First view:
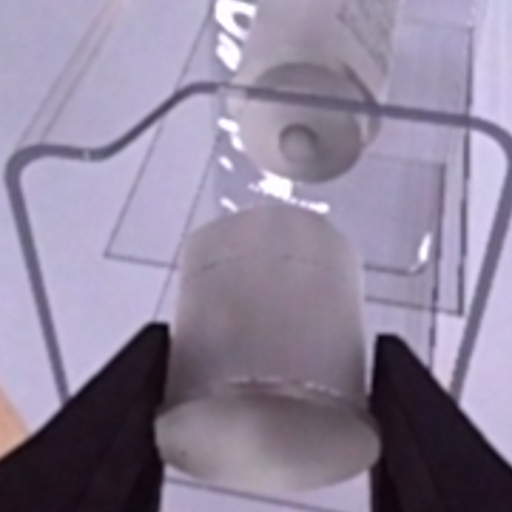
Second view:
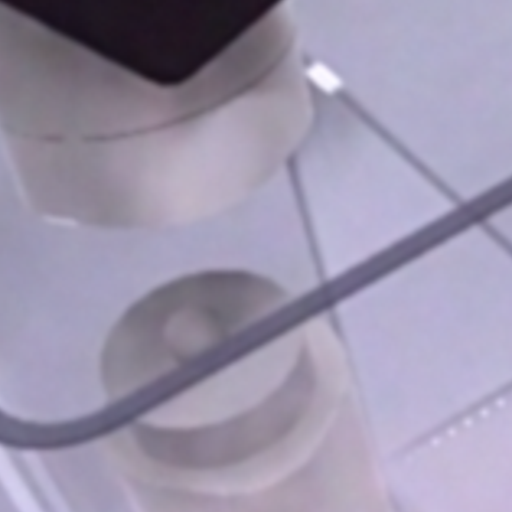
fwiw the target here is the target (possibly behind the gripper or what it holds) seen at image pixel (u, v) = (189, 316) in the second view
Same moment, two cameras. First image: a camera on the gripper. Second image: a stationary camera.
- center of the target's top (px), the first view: [294, 154]
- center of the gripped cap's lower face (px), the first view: [271, 259]
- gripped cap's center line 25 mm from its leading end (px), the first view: [264, 437]
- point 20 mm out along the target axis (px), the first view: [268, 257]
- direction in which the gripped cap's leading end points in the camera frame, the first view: [0.06, -0.74, 0.67]
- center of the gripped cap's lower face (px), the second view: [165, 148]
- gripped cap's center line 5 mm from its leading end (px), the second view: [149, 92]
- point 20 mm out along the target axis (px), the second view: [122, 144]
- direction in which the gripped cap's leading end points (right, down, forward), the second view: [0.22, 0.76, 0.61]
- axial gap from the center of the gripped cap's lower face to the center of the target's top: 17.6 mm
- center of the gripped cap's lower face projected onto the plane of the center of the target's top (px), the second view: [220, 299]
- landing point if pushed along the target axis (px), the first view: [294, 170]
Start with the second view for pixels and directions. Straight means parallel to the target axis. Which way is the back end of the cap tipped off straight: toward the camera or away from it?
The back end is tipped away from the camera.
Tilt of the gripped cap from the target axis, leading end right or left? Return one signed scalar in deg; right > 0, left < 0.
-3.5
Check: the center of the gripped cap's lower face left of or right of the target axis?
right
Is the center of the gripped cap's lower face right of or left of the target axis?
right
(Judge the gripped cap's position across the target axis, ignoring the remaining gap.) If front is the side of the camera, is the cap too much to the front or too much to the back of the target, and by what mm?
Too much to the back, 0.8 mm.
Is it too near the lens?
No
